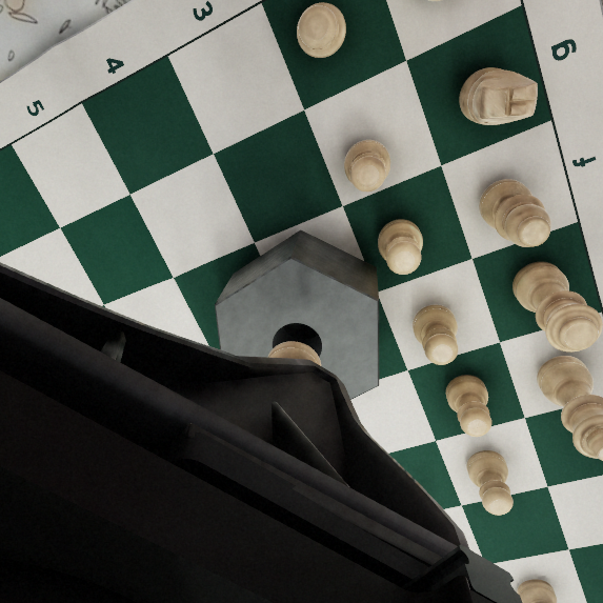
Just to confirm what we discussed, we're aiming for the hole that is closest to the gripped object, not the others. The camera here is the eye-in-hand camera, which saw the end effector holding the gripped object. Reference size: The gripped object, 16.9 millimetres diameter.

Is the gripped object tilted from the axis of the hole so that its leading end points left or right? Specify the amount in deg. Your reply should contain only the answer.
Right, 0.1°

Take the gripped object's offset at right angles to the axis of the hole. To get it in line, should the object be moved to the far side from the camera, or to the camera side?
To the far side from the camera, 7.6 mm.

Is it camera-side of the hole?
Yes.
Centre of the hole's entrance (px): (297, 346)
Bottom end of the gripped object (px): (293, 365)
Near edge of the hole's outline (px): (302, 323)
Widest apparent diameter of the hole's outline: 50 px
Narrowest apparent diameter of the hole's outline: 45 px
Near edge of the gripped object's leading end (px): (299, 341)
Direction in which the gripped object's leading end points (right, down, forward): [0.19, -0.44, 0.88]
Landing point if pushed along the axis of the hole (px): (302, 327)
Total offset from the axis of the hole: 7.6 mm
